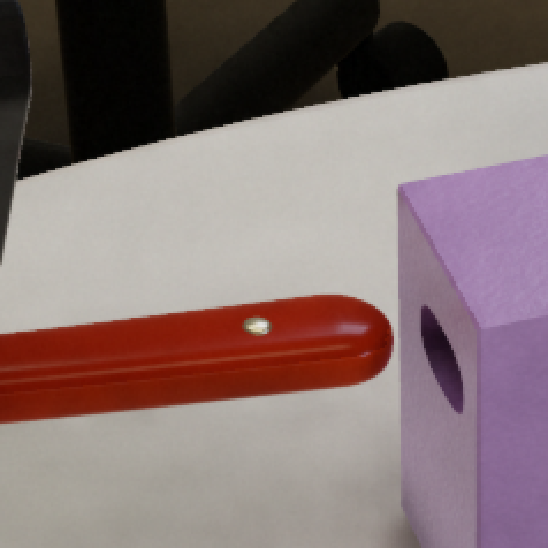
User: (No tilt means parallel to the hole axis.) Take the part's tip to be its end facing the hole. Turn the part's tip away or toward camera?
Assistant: toward
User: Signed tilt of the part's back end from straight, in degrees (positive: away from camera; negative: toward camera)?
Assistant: -2°
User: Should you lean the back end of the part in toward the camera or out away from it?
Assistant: away
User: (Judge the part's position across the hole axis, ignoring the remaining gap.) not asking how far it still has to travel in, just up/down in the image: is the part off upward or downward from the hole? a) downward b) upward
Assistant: b
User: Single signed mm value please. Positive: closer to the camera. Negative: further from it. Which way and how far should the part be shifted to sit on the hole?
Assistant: -2.0
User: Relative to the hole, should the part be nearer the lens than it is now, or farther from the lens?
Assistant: Farther
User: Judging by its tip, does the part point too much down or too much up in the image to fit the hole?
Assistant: down
